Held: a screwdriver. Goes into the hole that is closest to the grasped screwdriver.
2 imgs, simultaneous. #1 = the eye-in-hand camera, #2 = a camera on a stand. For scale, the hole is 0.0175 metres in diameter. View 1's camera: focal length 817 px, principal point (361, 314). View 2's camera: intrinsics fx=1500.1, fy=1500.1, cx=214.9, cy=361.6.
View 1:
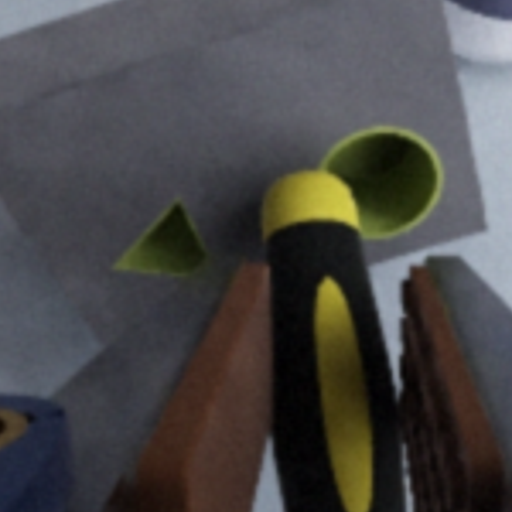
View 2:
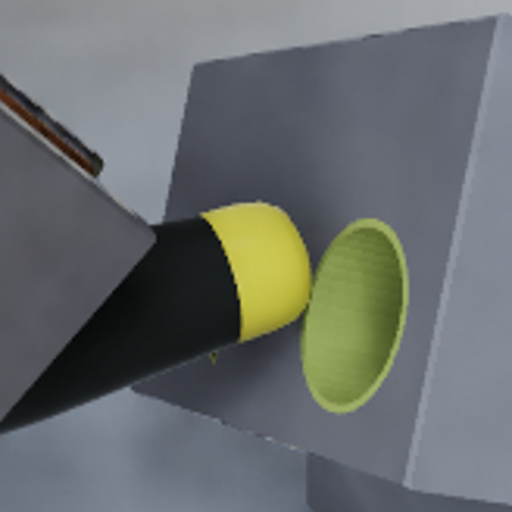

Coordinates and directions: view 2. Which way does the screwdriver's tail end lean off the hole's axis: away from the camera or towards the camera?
away

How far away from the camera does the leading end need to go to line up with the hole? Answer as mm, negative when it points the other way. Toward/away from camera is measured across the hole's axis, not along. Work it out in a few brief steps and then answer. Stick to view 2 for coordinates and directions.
View 2: leading end at (297, 254), hole at (351, 315)
View 1: leading end at (305, 184), hole at (379, 185)
Let g be the gap along the axis, d the offset away from view 2's camera, and s the offset downward in view 2
s ≈ -4.8 mm
In view 2 it looks 6.6 mm out along the axis: 0.86 g + 0.51 d + 0.01 s = 6.6
In view 1 it looks -10.1 mm across the axis (right is positive): -1.0 d - 0.03 s = -10.1
Solving: g = 1.7 mm, d = 10.2 mm
So: -10.2

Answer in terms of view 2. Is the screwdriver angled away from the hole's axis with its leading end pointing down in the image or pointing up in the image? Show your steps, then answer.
Leading end at (297, 254)
20 mm back along its center line: (115, 310)
If it were straight, that would be at (119, 215)
The difference has a component of 93.7 px down in the image
At about 10.22 px/mm, that's 93.7 / 10.22 = 9.2 mm
Its tail end leans asin(9.2 / 20) = 27° that way, so its leading end points up in the image
So: up

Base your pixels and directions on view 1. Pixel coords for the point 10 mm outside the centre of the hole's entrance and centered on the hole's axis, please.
(390, 224)

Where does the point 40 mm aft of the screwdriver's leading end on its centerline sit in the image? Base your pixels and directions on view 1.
(339, 459)

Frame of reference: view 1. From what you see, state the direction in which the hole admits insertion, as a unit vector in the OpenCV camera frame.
[-0.14, -0.65, 0.74]

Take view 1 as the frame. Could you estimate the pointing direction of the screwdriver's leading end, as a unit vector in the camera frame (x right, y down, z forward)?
[-0.13, -0.93, 0.35]

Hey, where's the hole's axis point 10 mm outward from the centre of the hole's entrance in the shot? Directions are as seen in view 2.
(261, 297)

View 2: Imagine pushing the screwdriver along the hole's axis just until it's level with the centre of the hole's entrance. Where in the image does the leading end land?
(312, 258)

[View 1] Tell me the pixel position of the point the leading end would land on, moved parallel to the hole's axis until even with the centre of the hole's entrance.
(304, 177)
